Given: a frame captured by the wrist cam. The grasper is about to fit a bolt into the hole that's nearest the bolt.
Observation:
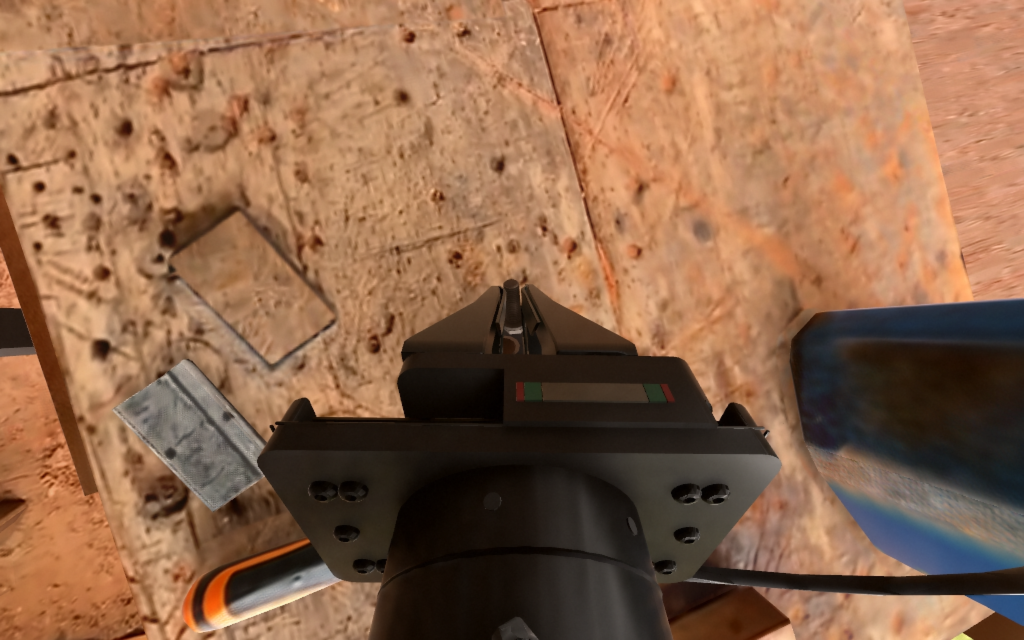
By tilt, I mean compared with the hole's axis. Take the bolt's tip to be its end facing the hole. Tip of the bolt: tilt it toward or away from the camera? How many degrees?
Toward, 8°

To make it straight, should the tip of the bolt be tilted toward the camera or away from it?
The tip should be tilted 8° toward the camera.

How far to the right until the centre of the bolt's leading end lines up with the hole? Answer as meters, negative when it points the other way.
-0.0090

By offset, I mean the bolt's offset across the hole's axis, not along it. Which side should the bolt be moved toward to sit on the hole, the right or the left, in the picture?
left

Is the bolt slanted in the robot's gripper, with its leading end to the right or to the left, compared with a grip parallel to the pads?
Right

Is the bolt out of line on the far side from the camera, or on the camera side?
On the far side from the camera, 2.7 mm.

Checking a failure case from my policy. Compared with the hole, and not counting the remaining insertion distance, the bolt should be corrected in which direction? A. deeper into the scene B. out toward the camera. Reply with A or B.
B

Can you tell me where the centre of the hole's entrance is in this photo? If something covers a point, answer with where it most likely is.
[498, 348]

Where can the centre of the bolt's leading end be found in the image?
[514, 328]

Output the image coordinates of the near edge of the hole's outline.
[500, 358]

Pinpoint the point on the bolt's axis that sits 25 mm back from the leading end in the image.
[511, 285]

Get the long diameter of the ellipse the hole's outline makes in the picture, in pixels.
34 px

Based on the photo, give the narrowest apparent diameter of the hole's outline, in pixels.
20 px

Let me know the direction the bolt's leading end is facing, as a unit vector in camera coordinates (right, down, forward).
[0.06, 0.75, 0.66]

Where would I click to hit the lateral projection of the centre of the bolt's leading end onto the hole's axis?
[496, 334]

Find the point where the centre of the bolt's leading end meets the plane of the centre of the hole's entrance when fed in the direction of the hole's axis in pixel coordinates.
[516, 341]
